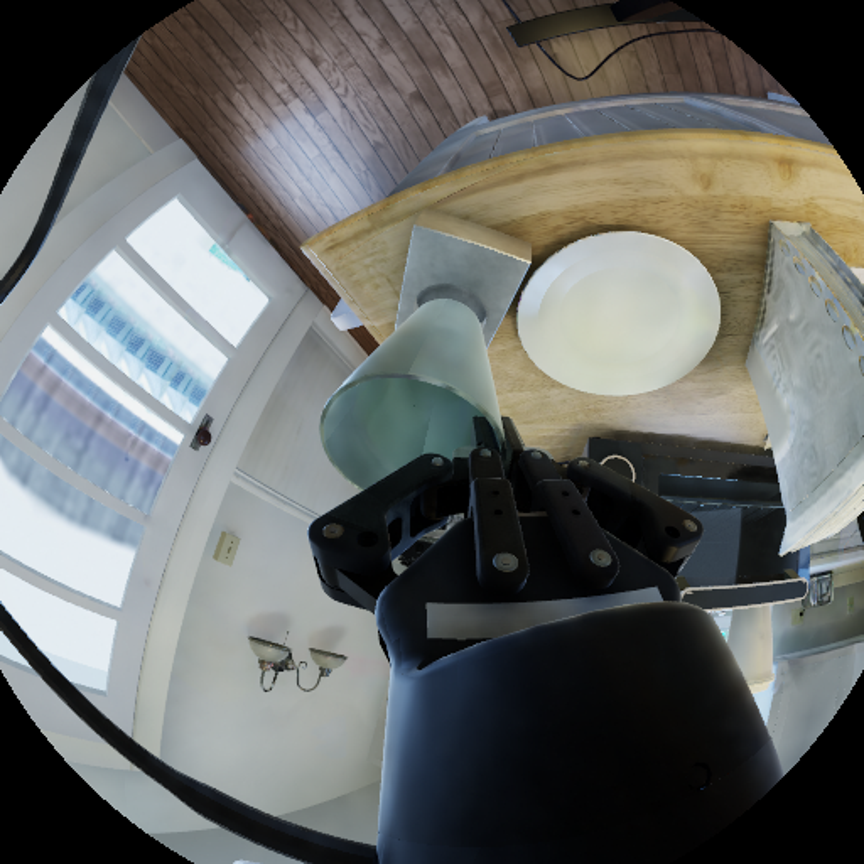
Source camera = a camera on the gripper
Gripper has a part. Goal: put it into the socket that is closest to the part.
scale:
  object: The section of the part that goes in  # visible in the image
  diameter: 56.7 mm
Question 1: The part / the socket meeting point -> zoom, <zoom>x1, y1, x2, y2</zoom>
<zoom>240, 210, 570, 540</zoom>
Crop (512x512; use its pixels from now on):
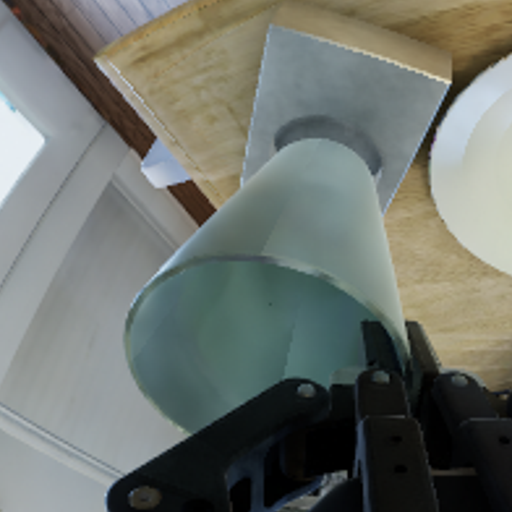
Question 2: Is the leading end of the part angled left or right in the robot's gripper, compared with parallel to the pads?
Right
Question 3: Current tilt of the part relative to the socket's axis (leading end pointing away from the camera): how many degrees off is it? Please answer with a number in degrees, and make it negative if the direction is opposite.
19
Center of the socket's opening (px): [324, 161]
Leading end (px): [318, 190]
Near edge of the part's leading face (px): [333, 140]
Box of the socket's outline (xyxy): [269, 115, 381, 202]
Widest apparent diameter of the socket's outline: 115 px
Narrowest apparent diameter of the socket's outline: 84 px
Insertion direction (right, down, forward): [0.22, -0.85, 0.47]
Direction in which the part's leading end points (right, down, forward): [0.16, -0.67, 0.73]
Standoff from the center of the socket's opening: 20 mm
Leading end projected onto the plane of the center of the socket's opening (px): [326, 163]
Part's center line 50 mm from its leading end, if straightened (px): [295, 270]
